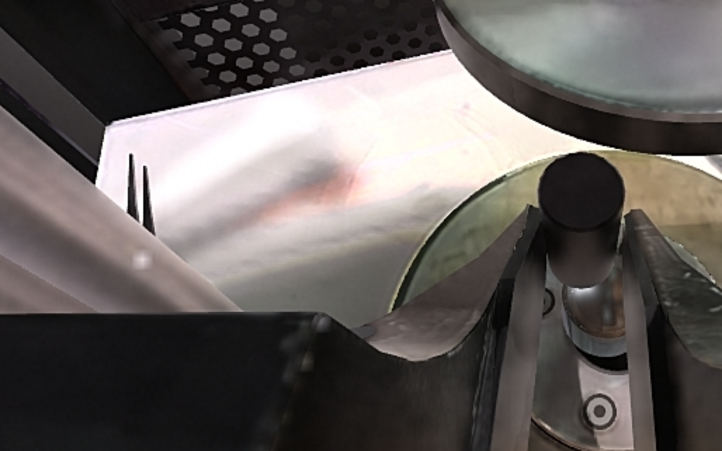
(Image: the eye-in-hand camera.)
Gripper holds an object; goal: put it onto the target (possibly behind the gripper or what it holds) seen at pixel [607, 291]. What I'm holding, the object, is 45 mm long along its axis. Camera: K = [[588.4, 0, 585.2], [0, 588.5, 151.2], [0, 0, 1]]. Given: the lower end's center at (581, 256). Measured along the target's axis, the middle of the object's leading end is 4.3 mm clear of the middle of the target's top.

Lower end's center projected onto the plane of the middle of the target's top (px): (581, 263)
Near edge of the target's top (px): (605, 336)
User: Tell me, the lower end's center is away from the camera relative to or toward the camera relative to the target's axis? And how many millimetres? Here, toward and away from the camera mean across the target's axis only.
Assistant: Away, 7 mm
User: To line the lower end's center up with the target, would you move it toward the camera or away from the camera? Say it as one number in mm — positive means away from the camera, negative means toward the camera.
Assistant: -7
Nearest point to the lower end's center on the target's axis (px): (608, 284)
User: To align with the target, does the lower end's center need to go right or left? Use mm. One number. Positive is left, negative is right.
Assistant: -7
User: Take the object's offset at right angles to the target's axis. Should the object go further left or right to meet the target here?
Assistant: right
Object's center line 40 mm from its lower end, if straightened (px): (583, 172)
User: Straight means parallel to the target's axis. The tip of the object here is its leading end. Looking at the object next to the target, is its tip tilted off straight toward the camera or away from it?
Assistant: Its tip is tilted off away from the camera.
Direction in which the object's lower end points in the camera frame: [0.00, 0.46, 0.89]
